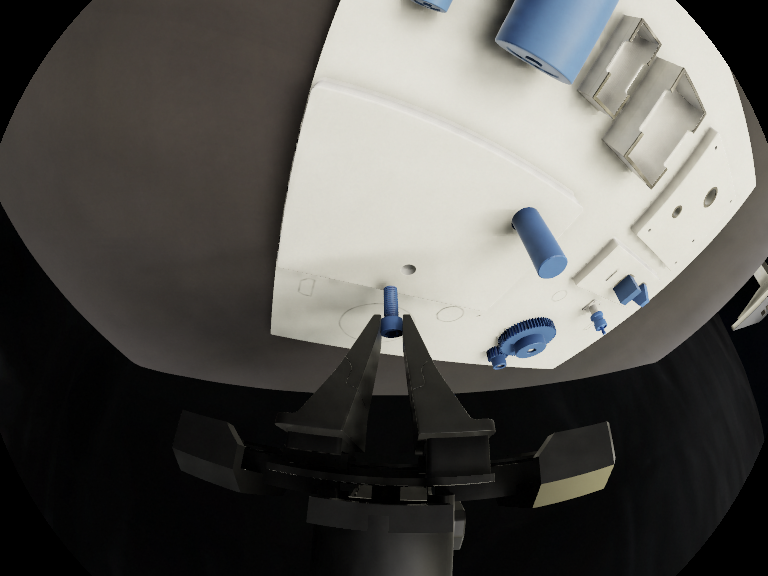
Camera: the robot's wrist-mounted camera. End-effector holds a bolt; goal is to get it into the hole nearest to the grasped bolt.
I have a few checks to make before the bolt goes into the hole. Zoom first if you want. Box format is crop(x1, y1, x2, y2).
crop(330, 240, 440, 350)
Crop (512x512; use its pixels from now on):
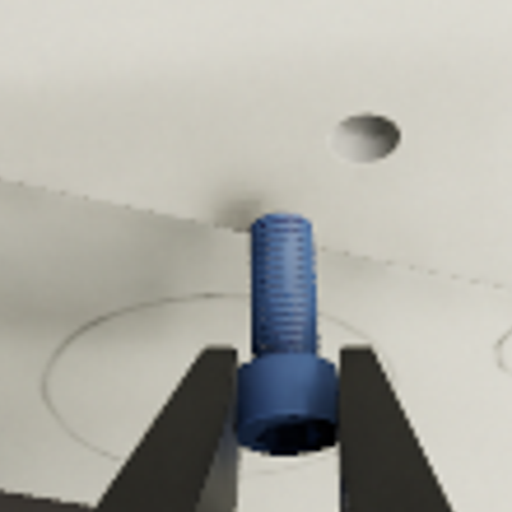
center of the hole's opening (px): (364, 139)
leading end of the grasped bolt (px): (281, 229)
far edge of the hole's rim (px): (365, 163)
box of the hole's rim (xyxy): [328, 115, 399, 163]
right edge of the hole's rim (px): (400, 136)
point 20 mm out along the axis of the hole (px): (378, 266)
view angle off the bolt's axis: 58°
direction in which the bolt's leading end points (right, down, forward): [-0.02, -0.85, 0.53]
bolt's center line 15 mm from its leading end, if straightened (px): (286, 327)
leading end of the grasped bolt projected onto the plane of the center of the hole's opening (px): (278, 182)
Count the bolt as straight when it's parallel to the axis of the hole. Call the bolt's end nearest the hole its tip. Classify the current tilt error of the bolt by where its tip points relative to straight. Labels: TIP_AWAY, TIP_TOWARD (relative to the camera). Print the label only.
TIP_TOWARD
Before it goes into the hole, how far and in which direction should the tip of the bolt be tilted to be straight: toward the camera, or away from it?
7° away from the camera
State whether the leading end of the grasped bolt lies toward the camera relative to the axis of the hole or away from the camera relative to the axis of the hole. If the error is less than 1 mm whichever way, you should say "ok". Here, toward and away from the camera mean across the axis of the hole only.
away
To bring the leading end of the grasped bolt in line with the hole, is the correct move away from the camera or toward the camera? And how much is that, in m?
0.007 m toward
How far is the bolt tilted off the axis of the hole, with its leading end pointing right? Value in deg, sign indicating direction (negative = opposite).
+1
